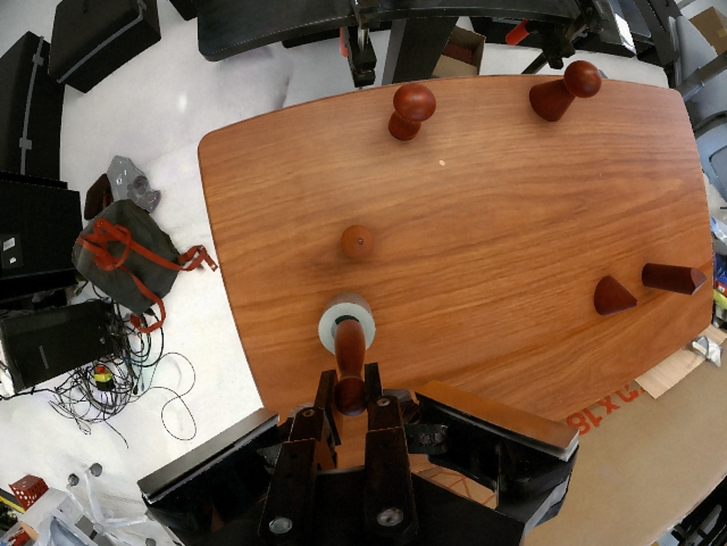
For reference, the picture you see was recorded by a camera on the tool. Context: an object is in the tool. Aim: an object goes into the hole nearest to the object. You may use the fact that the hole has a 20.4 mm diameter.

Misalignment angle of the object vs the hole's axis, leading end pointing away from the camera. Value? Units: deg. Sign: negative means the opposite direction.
-12
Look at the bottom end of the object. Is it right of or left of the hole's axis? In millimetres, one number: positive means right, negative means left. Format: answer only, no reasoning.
+1.7
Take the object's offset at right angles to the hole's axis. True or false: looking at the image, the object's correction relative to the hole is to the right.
False
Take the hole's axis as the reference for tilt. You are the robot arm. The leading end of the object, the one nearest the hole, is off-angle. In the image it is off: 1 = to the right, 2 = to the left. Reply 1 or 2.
2
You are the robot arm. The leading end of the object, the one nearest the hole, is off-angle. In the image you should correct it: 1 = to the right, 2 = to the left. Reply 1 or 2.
1
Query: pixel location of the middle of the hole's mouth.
x=346, y=330
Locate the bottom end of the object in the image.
x=349, y=331
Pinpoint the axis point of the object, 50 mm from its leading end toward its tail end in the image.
x=351, y=379
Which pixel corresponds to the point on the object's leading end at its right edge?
x=363, y=331
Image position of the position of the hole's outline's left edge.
x=330, y=329
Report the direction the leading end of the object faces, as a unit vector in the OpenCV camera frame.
[-0.06, -0.31, 0.95]
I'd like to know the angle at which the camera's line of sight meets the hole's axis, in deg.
16°
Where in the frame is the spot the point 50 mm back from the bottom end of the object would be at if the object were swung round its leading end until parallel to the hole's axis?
x=348, y=360
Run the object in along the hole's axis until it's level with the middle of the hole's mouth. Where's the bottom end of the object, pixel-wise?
x=349, y=330
